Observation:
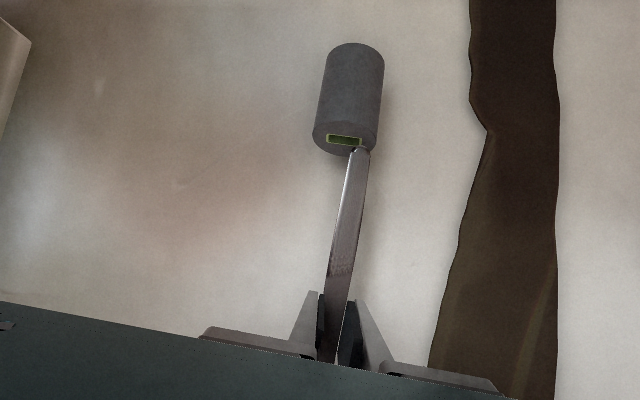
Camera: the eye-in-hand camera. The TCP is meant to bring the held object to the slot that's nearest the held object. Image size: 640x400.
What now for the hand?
Tilt the held object's rear end 9° closer to the camera, pivoting on its leading end. Turn it 2° counterclockwise, as seen from its rear end. Shift the held object 8.5 mm left. Then push it straight in.
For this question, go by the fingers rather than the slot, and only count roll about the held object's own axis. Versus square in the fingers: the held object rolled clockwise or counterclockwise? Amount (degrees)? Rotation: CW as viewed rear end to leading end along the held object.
counterclockwise, 1°
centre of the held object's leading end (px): (361, 145)
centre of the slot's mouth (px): (343, 140)
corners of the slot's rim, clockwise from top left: (328, 134), (360, 138), (358, 146), (328, 142)
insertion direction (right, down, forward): [0.15, -0.90, 0.41]
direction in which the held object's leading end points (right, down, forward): [0.17, -0.95, 0.26]
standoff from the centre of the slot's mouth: 1.3 mm
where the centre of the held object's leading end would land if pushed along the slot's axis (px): (362, 142)
